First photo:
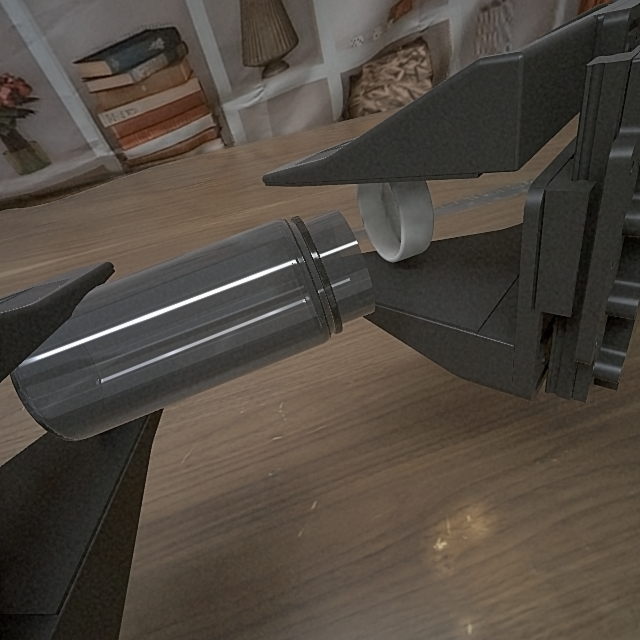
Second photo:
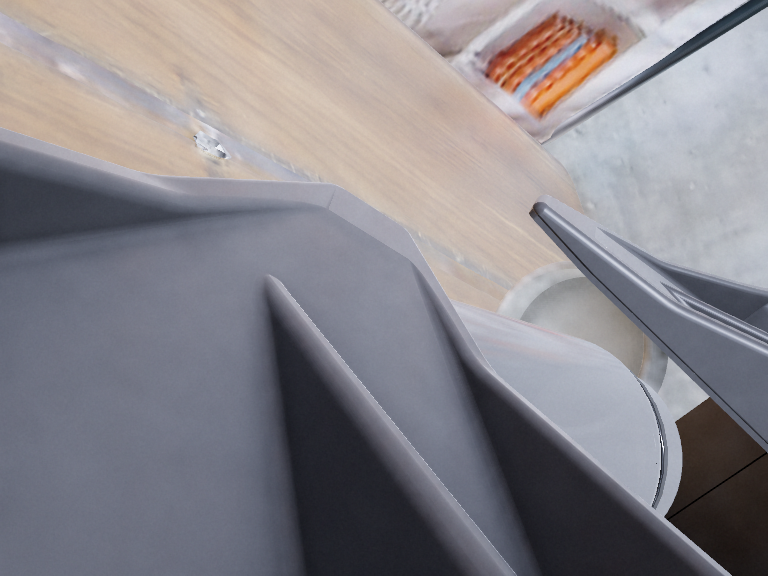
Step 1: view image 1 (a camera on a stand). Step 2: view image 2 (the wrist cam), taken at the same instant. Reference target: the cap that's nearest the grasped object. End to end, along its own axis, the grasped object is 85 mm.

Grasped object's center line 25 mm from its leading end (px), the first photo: (268, 294)
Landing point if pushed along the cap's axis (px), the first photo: (416, 239)
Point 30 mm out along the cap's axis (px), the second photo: (494, 323)
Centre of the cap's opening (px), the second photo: (563, 346)
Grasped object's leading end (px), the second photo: (594, 455)
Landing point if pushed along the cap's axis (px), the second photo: (633, 458)
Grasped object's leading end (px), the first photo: (352, 262)
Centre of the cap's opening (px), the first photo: (377, 212)
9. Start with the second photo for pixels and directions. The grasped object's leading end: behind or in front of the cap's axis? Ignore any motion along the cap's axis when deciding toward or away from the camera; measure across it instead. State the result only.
In front
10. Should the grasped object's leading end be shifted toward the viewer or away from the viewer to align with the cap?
Away
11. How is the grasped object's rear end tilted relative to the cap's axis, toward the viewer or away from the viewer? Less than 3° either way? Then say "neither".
Away
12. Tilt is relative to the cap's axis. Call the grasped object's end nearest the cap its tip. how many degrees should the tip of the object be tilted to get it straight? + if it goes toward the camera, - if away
-6°
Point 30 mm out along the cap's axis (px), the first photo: (293, 239)
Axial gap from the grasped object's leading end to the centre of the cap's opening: 20.0 mm
